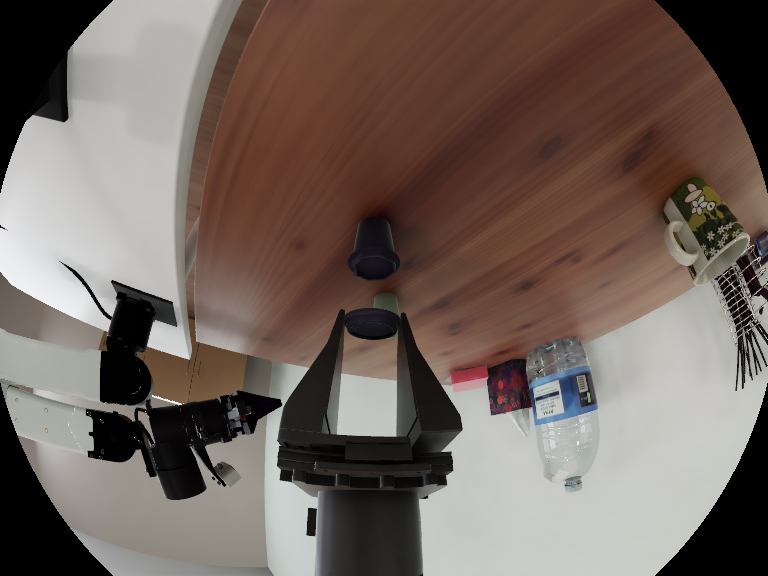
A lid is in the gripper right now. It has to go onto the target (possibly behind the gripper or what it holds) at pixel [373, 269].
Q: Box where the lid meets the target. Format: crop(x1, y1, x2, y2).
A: crop(320, 230, 430, 340)
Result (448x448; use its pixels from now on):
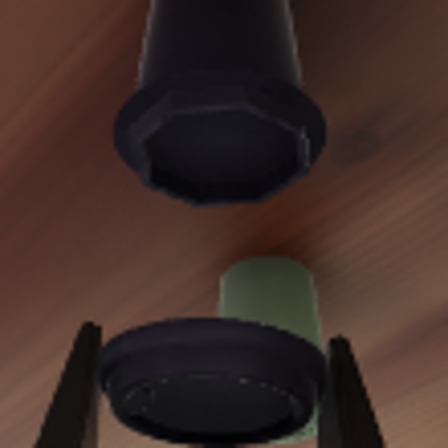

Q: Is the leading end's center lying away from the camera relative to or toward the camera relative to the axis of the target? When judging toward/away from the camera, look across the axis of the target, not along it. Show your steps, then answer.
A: Leading end at (212, 369), target at (218, 158)
Gap along the axis ≈ 34.5 mm
Pushed straight on, it lands at (212, 183)
Its miss has a component of 24.2 px away from the camera
Scale that way ≈ 3.42 px/mm
Offset = 24.2 / 3.42 = 7.1 mm
Answer: Away

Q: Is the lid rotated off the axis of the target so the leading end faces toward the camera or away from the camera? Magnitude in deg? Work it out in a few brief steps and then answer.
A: If it were straight, the lid would be seen about 66° from end-on
It's seen about 66° from end-on
Its back end leans 66 - 66 = 0°
Answer: 0 degrees

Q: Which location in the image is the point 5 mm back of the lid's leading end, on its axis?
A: (211, 400)

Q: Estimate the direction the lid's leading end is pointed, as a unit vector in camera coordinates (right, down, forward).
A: [0.01, -0.86, 0.52]

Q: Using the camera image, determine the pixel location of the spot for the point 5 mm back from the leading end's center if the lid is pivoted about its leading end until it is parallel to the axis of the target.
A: (213, 399)

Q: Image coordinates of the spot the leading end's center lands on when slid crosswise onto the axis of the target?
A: (219, 350)
